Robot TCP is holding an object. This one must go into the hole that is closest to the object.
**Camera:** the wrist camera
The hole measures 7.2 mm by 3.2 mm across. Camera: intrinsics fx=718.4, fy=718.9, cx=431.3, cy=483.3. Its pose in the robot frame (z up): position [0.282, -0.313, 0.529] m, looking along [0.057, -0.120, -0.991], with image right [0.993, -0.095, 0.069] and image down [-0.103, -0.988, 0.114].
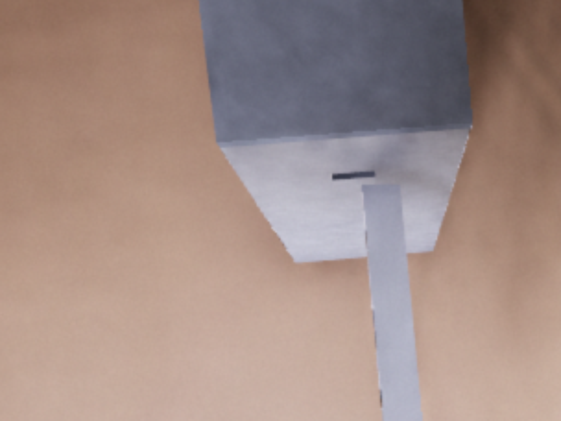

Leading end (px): [380, 187]
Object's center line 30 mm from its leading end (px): [398, 374]
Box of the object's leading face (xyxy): [361, 183, 399, 190]
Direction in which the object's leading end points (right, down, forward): [-0.10, -0.99, 0.05]
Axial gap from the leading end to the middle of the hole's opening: 3.4 mm
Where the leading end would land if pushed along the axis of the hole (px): [378, 165]

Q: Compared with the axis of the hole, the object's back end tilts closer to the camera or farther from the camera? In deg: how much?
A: Closer, 10 degrees

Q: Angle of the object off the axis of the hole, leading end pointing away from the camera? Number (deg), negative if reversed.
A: 10

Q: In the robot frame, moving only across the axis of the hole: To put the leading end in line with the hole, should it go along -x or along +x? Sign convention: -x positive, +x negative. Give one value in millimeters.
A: 4.1

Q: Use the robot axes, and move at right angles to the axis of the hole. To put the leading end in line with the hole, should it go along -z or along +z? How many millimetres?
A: -z, 4.3 mm

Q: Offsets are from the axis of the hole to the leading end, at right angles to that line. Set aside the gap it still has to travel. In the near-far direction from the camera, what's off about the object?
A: It's too near the camera.

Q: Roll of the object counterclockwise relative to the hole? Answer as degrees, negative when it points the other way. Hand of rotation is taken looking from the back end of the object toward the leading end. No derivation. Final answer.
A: -6

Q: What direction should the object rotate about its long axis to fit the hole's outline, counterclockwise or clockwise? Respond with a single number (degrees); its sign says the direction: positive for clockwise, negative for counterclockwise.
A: -6

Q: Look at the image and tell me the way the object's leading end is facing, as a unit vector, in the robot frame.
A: [0.01, 0.99, -0.17]

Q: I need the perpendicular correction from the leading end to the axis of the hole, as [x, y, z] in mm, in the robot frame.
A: [-4.1, 0.0, -4.3]

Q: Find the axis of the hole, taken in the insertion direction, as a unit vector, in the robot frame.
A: [0.00, 1.00, 0.00]
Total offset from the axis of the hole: 5.9 mm
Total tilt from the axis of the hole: 10 degrees
